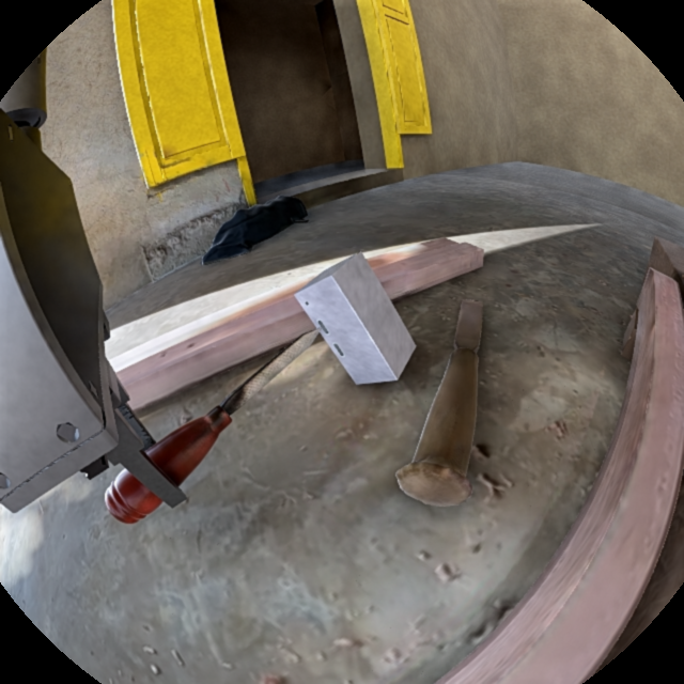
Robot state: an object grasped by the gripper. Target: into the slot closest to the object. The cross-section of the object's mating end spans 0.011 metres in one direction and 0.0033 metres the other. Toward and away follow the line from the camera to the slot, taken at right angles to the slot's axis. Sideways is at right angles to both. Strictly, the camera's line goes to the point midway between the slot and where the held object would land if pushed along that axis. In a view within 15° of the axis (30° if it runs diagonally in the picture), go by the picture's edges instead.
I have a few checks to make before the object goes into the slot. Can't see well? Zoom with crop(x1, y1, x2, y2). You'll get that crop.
crop(260, 290, 370, 400)
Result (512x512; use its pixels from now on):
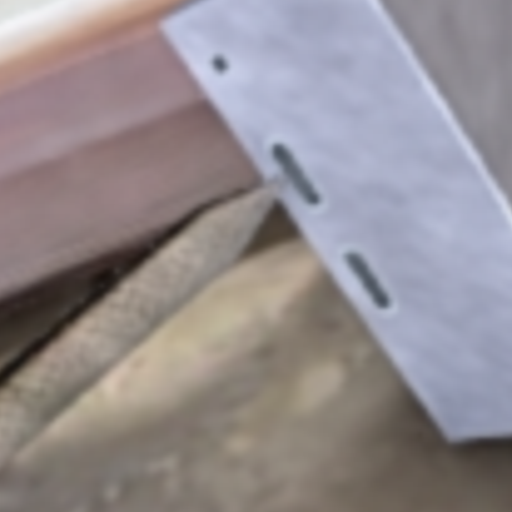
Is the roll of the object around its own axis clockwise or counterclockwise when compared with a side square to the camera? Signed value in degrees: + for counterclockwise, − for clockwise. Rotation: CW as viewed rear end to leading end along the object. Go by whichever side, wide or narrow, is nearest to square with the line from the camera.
-30
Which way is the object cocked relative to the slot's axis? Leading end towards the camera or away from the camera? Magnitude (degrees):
Towards, 14°
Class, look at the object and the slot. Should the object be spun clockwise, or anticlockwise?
anticlockwise
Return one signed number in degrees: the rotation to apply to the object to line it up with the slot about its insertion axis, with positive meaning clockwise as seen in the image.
-15
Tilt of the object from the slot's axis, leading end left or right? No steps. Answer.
Right
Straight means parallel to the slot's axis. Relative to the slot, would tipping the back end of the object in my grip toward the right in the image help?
Yes
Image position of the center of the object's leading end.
(281,179)
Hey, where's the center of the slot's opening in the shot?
(295,175)
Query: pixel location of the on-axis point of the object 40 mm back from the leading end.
(87,343)
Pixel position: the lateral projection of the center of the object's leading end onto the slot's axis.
(289,181)
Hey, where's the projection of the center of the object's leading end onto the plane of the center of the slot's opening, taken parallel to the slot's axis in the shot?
(287,173)
